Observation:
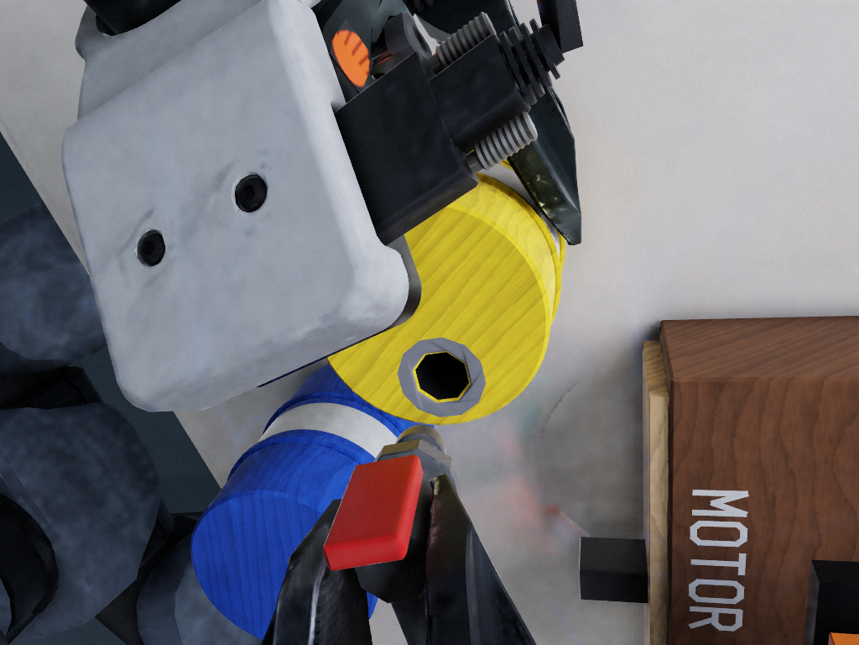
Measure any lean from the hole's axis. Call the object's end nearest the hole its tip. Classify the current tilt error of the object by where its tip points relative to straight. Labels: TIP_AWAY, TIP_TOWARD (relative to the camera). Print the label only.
TIP_AWAY
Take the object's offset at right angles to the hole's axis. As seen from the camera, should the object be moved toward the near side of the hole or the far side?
near
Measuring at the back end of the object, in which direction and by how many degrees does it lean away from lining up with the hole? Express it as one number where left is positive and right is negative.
-4°
